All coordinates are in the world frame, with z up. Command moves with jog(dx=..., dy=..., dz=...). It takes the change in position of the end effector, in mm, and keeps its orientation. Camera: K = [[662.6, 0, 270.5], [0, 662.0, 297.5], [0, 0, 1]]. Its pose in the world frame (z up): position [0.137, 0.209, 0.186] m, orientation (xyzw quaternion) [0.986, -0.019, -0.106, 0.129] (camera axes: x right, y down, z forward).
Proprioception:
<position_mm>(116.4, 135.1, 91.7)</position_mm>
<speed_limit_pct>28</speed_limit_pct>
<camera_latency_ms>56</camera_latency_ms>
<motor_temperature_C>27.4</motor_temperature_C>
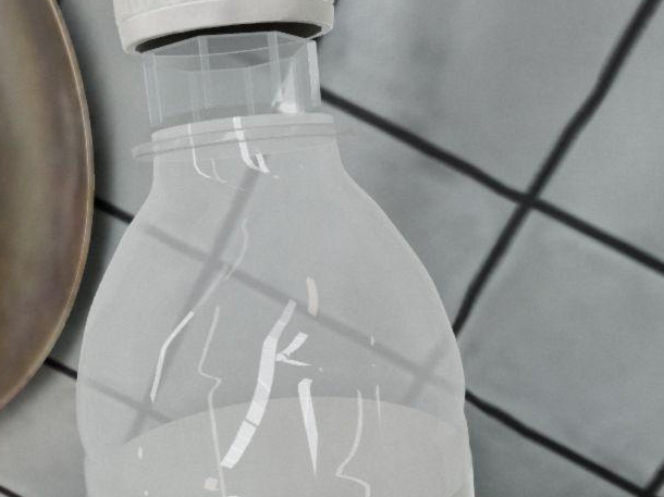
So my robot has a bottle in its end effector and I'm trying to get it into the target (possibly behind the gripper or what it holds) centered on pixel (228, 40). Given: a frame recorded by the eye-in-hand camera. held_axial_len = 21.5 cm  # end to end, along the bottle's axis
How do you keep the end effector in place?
jog(dx=0.0, dy=0.0, dz=0.0)

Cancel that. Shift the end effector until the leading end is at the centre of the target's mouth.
jog(dx=0.0, dy=2.0, dz=-1.6)
